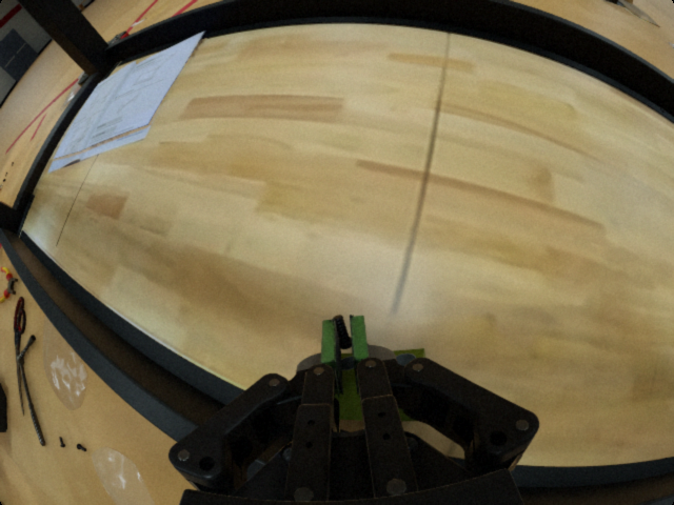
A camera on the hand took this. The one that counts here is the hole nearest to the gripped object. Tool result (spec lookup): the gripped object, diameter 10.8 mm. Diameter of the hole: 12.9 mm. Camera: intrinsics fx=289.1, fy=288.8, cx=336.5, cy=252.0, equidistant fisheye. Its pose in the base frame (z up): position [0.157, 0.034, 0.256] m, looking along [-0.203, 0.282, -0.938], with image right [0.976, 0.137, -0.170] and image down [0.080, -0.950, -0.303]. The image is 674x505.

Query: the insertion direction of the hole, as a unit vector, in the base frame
[0.29, -0.79, -0.54]
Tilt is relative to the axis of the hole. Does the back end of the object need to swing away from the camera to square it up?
No
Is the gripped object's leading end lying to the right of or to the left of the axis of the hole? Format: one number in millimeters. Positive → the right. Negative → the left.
+2.1
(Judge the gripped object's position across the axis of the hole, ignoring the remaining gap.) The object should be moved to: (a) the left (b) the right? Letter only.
a
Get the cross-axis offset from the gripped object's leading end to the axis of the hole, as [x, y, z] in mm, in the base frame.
[-1.7, -1.1, 0.7]
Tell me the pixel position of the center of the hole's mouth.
[348, 363]
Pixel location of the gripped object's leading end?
[347, 346]
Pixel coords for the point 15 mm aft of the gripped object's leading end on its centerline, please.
[339, 323]
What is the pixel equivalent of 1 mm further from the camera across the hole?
1.0
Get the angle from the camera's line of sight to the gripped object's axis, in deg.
63.4 degrees
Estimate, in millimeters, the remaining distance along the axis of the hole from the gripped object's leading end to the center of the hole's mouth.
10.9 mm
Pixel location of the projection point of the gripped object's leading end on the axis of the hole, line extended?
[343, 348]
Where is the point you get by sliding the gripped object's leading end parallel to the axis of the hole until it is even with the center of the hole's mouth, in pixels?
[351, 361]
